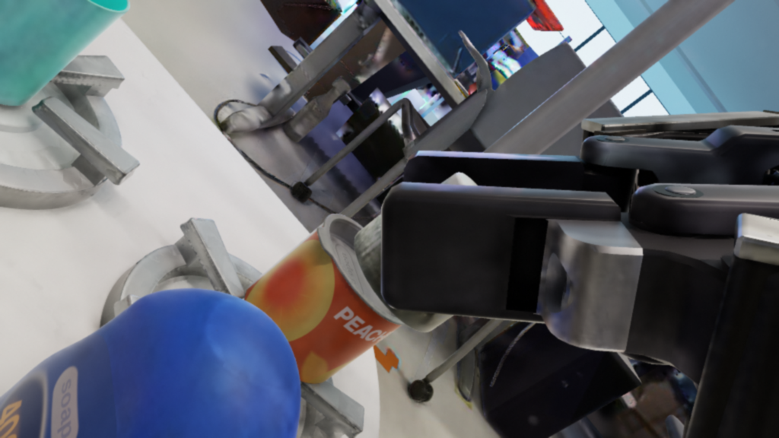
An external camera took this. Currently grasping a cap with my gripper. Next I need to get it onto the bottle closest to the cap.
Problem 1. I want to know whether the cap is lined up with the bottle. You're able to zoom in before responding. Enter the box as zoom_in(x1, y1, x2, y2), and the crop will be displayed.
zoom_in(200, 168, 470, 438)
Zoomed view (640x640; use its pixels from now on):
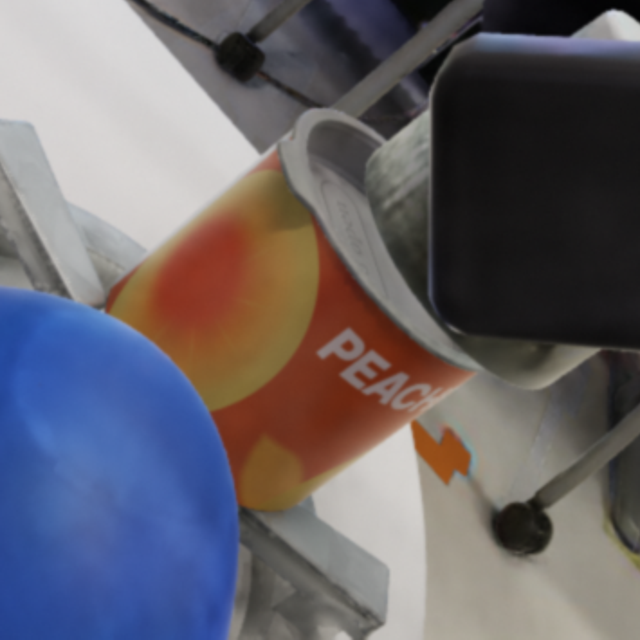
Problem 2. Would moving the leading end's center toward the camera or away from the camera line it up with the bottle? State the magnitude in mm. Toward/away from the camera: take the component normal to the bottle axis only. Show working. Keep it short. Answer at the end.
Leading end at (461, 266), bottle at (170, 437)
Gap along the axis ≈ 30.9 mm
Pushed straight on, it lands at (216, 448)
Its miss has a component of 31.3 px away from the camera
Scale that way ≈ 6.26 px/mm
Offset = 31.3 / 6.26 = 5.0 mm
=> 5.0 mm toward
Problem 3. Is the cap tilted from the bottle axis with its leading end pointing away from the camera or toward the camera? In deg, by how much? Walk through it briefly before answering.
If it were straight, the cap would be seen about 70° from end-on
It's seen about 69° from end-on
Its tail end leans 70 - 69 = 1° toward the camera, so its leading end points away from the camera
=> 1 deg away
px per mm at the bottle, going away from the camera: 6.5
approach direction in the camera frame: [-0.75, 0.59, 0.28]
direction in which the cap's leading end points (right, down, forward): [-0.75, 0.59, 0.30]
